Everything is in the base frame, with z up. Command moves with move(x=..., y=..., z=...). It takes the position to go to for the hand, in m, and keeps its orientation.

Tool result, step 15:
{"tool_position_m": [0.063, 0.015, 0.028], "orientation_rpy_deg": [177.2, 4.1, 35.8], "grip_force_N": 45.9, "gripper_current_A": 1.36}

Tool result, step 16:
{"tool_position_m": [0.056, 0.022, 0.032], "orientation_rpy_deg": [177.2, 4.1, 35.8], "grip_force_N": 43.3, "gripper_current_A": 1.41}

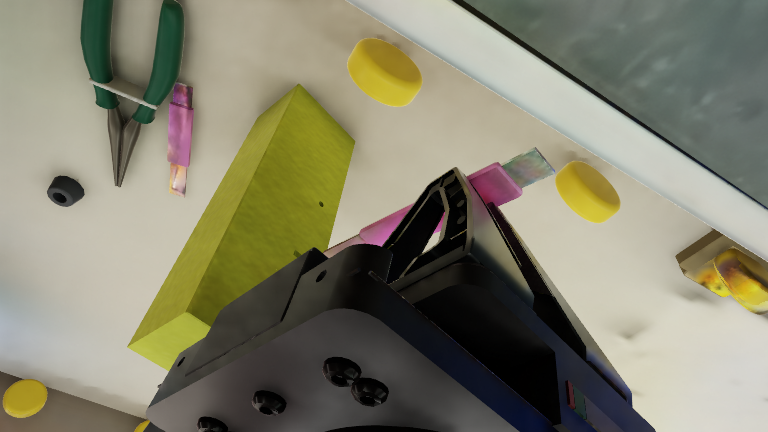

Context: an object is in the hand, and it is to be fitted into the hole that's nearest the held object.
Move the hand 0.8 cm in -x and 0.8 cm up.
move(x=0.048, y=0.022, z=0.040)
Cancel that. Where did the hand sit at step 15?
[0.063, 0.015, 0.028]
